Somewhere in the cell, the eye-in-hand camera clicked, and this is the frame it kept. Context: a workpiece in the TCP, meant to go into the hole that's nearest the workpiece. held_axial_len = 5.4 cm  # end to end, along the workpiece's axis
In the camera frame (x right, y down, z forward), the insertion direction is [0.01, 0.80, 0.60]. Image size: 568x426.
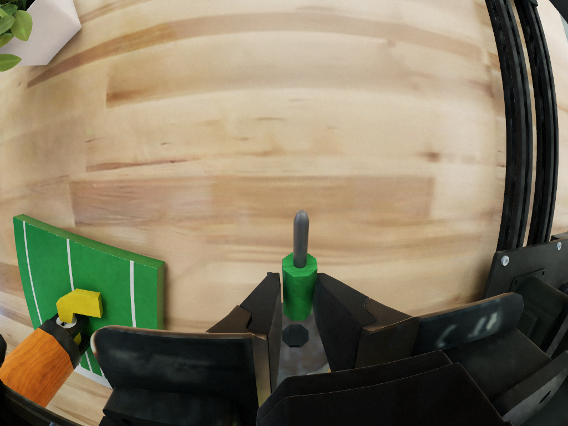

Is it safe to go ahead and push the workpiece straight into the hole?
Yes. It's lined up and straight, so slide it straight in.
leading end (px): (297, 309)
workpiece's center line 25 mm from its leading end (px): (299, 273)
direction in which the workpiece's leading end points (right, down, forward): [0.01, 0.82, 0.57]
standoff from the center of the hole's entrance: 29 mm
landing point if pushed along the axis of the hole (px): (296, 336)
